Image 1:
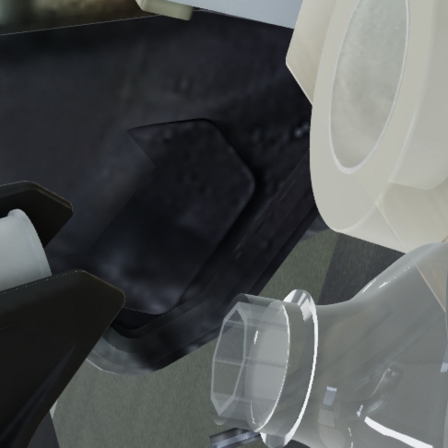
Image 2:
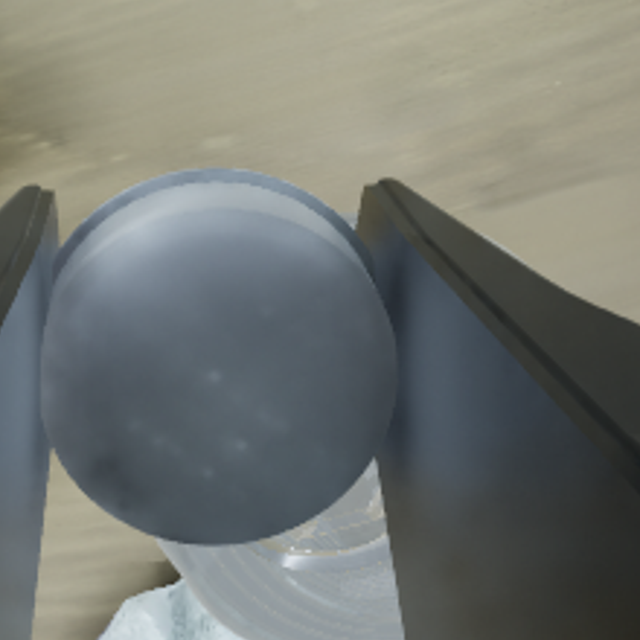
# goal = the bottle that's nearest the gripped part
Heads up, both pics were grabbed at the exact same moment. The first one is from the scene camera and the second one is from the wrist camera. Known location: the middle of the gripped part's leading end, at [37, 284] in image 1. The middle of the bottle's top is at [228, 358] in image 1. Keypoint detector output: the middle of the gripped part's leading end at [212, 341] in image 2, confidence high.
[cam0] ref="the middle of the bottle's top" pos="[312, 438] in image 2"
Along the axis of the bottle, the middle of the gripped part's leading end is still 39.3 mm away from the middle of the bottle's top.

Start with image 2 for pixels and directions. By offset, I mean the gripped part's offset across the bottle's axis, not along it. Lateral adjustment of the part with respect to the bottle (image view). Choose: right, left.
Right
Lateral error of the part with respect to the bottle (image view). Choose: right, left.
Left
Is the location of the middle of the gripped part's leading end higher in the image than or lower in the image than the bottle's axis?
Higher
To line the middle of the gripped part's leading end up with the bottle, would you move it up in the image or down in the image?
Down
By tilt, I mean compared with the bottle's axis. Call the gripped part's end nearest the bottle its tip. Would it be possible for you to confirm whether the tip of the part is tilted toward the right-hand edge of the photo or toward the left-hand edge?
It is tilted toward the left-hand edge.
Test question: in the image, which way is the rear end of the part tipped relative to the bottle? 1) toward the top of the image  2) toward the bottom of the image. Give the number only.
2
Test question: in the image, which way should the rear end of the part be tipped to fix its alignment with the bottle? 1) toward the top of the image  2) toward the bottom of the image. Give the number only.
1
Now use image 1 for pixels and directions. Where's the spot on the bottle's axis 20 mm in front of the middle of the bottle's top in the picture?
[127, 340]
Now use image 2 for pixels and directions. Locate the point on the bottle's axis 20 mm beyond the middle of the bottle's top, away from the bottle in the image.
[277, 437]
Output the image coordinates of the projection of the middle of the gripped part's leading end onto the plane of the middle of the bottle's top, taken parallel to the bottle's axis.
[295, 366]
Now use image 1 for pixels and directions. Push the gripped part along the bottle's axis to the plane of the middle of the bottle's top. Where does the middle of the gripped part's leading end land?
[239, 320]
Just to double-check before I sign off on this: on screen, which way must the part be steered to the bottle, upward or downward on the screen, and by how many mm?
Downward, 7.4 mm
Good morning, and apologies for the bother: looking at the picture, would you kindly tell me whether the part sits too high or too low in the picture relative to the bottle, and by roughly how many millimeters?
Too high, by 7.4 mm
